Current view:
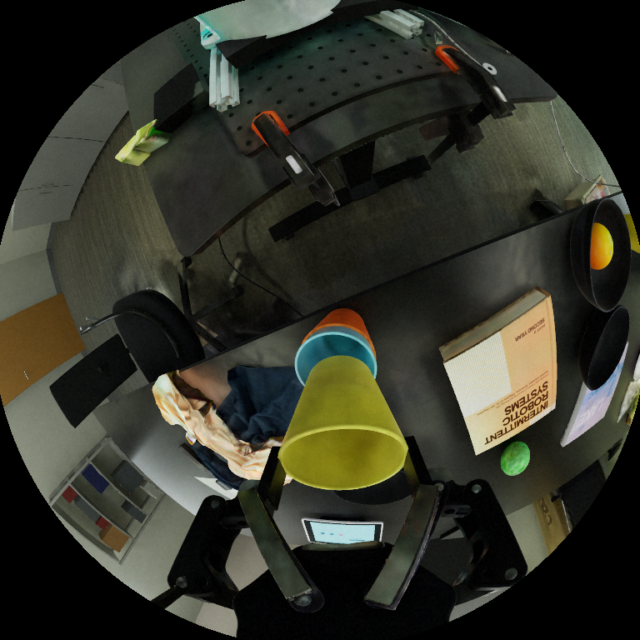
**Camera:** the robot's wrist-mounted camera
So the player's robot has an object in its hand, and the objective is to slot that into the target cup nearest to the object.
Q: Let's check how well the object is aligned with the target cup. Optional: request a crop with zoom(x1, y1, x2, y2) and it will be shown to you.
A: zoom(240, 280, 460, 500)
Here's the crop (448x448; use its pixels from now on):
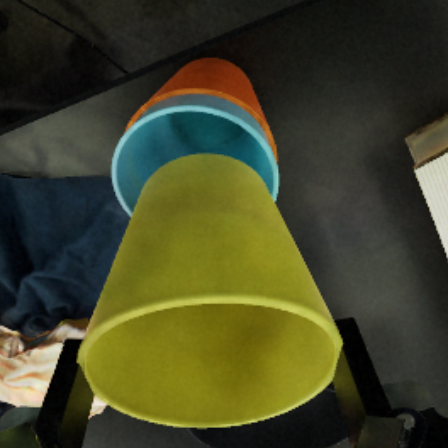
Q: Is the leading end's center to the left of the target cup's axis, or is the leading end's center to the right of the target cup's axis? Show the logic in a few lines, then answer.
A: Leading end at (204, 205), target cup at (193, 183)
Gap along the axis ≈ 17.3 mm
Pushed straight in, it lands at (208, 183)
Its miss has a component of 14.4 px right
Scale that way ≈ 2.17 px/mm
Offset = 14.4 / 2.17 = 6.6 mm
Answer: right
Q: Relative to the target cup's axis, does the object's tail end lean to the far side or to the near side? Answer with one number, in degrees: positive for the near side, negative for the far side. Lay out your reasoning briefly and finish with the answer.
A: Leading end at (204, 205)
50 mm back along its center line: (208, 295)
If it were straight, that would be at (188, 290)
The difference has a component of 2.1 px to the far side
At about 1.92 px/mm, that's 2.1 / 1.92 = 1.1 mm
Its tail end leans asin(1.1 / 50) = 1° that way, so its leading end points to the near side
Answer: -1
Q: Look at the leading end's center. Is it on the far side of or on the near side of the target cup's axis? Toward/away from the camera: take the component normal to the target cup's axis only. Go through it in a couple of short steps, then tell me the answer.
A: Leading end at (204, 205), target cup at (193, 183)
Gap along the axis ≈ 17.3 mm
Pushed straight in, it lands at (208, 183)
Its miss has a component of 2.6 px to the near side
Scale that way ≈ 1.78 px/mm
Offset = 2.6 / 1.78 = 1.5 mm
Answer: near side
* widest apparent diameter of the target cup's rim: 159 px
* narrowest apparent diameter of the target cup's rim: 131 px
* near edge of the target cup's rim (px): (206, 112)
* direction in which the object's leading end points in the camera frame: [0.04, -0.40, 0.92]
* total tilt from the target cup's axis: 8°
